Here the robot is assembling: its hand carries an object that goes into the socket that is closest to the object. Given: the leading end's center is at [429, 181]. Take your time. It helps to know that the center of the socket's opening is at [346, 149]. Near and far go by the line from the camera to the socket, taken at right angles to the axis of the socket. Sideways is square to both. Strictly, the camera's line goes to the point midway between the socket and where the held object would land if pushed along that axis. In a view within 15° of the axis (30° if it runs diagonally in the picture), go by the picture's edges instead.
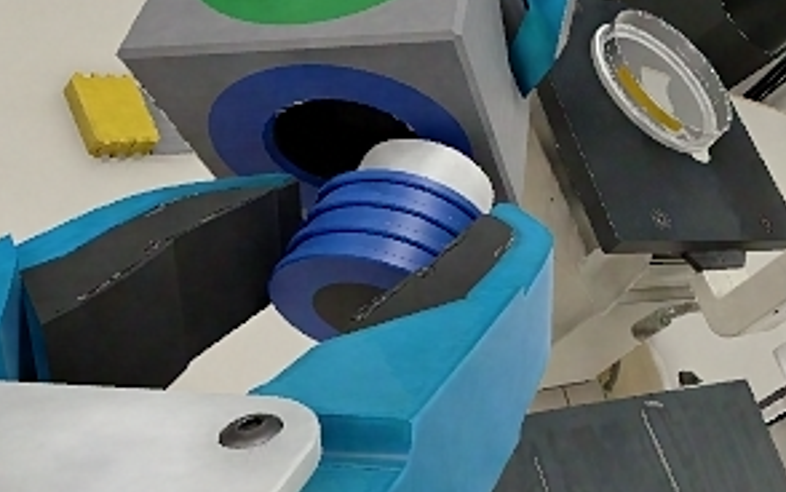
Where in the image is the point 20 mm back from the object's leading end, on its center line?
[401, 244]

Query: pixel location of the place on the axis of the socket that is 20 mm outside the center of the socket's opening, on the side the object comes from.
[328, 217]

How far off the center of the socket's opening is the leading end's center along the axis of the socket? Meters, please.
0.004 m

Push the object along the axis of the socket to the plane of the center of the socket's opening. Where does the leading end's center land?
[431, 168]

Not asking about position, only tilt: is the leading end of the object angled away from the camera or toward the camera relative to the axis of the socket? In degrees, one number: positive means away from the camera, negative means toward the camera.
1

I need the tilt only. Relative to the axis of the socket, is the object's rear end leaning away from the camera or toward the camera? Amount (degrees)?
Toward, 1°

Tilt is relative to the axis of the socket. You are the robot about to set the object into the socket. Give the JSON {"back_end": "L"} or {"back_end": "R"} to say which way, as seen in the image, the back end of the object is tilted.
{"back_end": "L"}

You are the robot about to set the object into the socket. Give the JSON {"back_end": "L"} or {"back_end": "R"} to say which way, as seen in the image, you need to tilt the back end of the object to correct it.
{"back_end": "R"}

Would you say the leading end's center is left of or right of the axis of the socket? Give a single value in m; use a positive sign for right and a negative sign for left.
0.020
